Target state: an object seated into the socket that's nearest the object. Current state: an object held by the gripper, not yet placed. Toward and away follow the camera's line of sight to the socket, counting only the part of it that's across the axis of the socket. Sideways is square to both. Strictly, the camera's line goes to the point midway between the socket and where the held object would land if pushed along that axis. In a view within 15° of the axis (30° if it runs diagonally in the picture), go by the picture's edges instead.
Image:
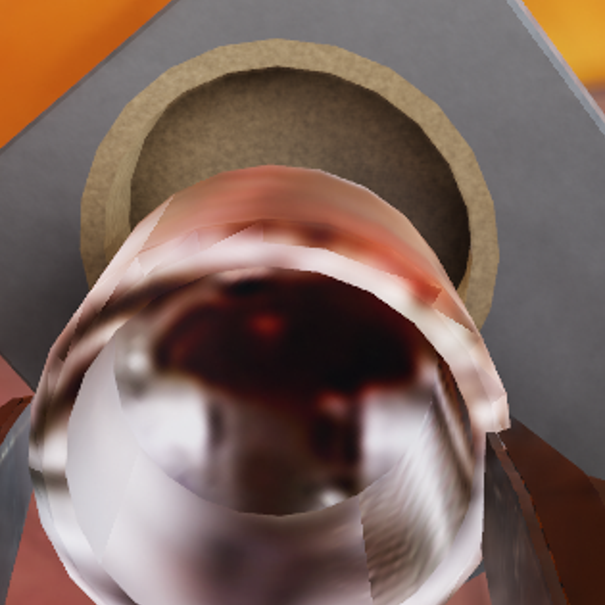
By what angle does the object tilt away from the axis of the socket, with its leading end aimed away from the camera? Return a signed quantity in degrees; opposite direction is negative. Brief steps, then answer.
Leading end at [276, 348]
30 mm back along its center line: [274, 417]
If it were straight, that would be at [238, 443]
The difference has a component of 35.6 px closer to the camera
At about 7.31 px/mm, that's 35.6 / 7.31 = 4.9 mm
Its rear end leans asin(4.9 / 30) = 9° that way, so its leading end points farther from the camera
Answer: 9
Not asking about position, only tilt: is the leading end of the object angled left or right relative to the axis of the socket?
left
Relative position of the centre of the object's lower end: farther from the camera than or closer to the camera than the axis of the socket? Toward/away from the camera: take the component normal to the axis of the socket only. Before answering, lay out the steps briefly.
Leading end at [276, 348], socket at [284, 253]
Gap along the axis ≈ 7.5 mm
Pushed straight in, it lands at [283, 328]
Its miss has a component of 69.7 px farther from the camera
Scale that way ≈ 6.26 px/mm
Offset = 69.7 / 6.26 = 11.1 mm
Answer: farther
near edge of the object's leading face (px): [346, 177]
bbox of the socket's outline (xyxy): [104, 66, 472, 420]
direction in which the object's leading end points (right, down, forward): [-0.02, -0.26, 0.97]
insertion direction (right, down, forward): [0.13, -0.37, 0.92]
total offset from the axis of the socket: 11.9 mm
